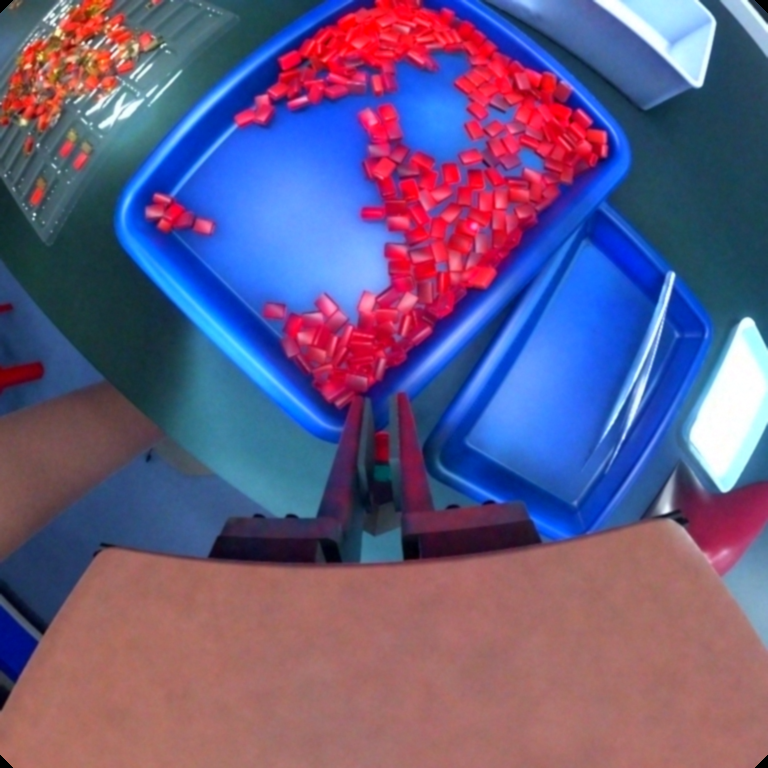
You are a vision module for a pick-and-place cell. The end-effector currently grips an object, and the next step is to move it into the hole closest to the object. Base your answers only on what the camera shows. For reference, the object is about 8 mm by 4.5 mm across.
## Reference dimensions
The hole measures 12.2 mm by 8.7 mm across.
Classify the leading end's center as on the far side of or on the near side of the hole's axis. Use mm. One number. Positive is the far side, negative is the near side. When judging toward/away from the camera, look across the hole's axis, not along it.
0
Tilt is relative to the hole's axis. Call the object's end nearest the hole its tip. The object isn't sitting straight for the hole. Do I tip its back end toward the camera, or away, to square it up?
Toward
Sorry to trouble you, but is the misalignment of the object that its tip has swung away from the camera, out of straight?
No
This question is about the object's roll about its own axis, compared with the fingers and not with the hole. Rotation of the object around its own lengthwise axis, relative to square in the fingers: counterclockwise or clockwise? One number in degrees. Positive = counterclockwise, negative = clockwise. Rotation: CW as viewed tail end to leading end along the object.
0.0
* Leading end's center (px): (382, 458)
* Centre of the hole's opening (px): (379, 473)
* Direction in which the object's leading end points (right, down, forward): [-0.10, 0.94, 0.32]
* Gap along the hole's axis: 8 mm
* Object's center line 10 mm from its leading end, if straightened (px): (385, 439)
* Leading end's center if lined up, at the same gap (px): (381, 458)
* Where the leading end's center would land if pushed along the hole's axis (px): (380, 472)
